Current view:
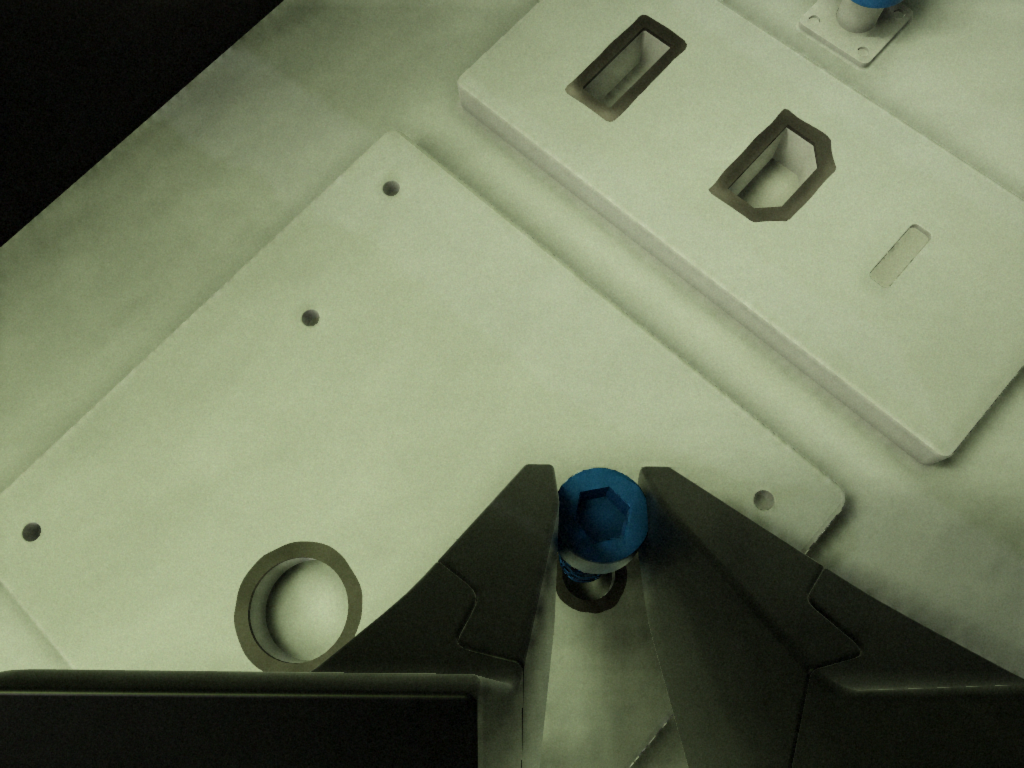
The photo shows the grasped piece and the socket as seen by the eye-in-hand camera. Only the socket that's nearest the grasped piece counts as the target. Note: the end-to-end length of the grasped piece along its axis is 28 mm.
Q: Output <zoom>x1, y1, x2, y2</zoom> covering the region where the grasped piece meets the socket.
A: <zoom>500, 480, 660, 640</zoom>
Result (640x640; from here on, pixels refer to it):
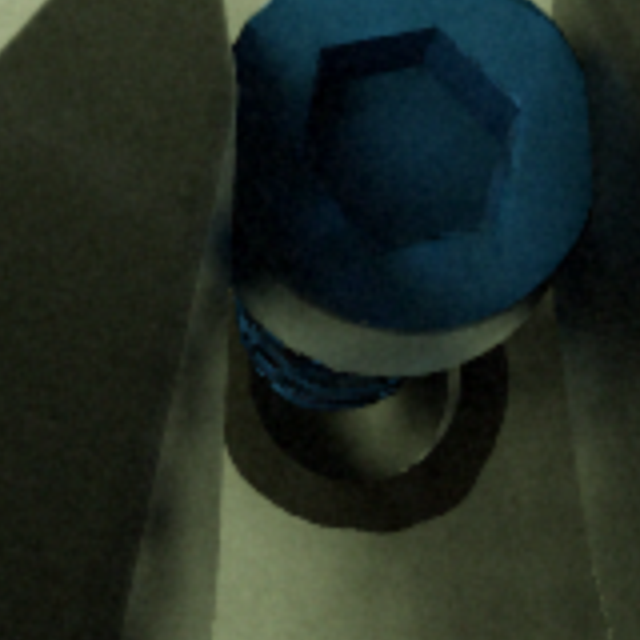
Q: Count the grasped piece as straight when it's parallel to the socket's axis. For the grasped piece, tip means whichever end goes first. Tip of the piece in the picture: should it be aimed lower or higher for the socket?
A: higher
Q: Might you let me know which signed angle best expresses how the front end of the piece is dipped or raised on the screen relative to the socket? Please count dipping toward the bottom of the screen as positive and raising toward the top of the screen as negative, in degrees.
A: +8°
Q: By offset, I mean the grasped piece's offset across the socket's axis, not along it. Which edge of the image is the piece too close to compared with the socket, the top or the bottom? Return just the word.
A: top
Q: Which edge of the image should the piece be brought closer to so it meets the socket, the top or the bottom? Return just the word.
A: bottom
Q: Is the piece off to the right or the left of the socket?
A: It's off to the left.
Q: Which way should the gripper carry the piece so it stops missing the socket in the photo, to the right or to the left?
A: It should carry it to the right.
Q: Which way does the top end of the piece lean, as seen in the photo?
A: Right
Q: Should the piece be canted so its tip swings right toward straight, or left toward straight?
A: Right
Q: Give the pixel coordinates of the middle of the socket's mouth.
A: (354, 372)
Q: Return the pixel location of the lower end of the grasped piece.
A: (333, 308)
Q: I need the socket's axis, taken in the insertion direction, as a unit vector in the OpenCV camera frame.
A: [0.06, 0.28, 0.96]
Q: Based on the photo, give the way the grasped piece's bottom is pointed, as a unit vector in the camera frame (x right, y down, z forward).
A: [0.00, 0.41, 0.91]
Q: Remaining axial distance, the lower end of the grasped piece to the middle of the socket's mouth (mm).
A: Hard to tell when looking along the axis: probably 0 to 10 mm. A look from the side would help.
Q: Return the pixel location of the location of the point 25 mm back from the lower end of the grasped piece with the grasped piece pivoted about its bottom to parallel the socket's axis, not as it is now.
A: (351, 261)
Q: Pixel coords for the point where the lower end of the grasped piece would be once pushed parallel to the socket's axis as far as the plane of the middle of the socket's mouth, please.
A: (332, 311)
